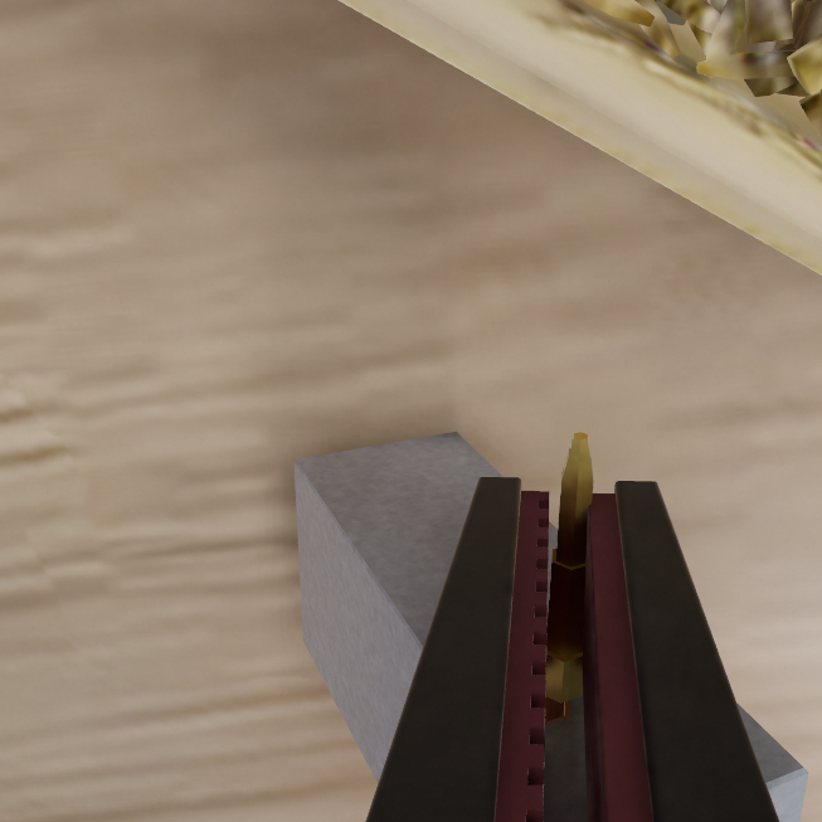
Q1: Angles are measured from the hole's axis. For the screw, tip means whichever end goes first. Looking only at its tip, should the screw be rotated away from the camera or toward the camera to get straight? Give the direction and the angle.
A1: Toward the camera, 3.7°
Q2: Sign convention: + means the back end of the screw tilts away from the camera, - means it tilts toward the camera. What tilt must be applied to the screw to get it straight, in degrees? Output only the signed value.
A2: +3.7
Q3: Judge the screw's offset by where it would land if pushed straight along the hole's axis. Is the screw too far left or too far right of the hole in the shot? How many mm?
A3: Right, 2.6 mm
